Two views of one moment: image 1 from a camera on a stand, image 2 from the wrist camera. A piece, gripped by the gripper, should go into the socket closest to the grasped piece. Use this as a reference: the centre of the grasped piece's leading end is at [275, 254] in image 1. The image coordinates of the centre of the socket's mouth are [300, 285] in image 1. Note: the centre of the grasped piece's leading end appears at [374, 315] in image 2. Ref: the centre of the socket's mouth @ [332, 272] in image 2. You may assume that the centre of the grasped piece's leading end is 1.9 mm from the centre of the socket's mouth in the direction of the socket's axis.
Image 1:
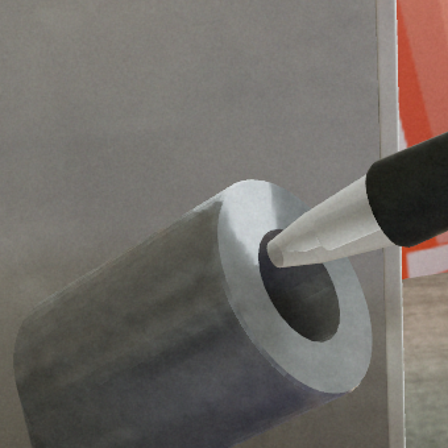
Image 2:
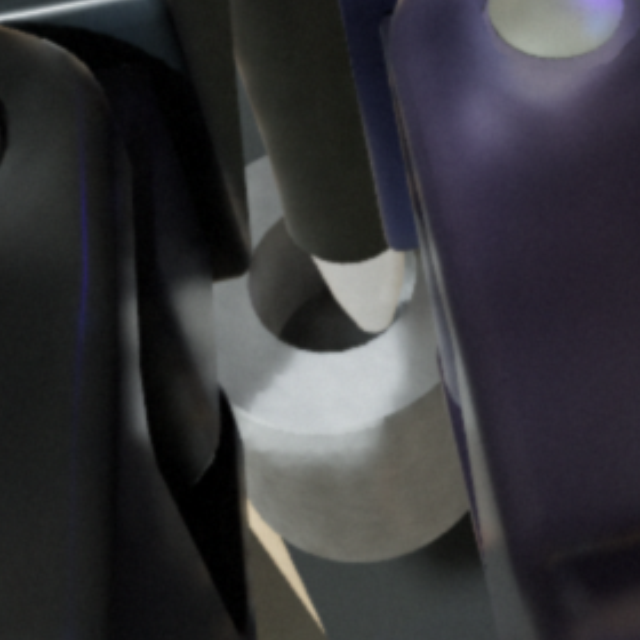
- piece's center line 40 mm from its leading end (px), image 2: [313, 39]
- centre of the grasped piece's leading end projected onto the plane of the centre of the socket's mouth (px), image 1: [264, 260]
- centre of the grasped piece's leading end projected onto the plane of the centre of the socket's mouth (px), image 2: [376, 324]
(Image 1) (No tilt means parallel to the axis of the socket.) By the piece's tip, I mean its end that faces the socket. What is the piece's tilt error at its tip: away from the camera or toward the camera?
The tip is off by 3° toward the camera.
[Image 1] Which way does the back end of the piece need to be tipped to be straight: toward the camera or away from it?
The back end needs to be tipped toward the camera.
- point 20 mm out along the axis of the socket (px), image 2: [308, 168]
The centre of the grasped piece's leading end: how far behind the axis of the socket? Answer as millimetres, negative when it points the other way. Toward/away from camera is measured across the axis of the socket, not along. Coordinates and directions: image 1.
-5.0
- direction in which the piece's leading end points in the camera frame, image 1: [-0.87, 0.32, 0.38]
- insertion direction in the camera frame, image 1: [-0.81, 0.39, 0.43]
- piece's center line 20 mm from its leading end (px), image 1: [408, 197]
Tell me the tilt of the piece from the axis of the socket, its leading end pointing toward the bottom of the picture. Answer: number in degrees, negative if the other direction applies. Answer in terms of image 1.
-5
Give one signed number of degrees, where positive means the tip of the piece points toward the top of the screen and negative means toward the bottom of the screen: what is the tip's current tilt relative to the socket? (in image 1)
5
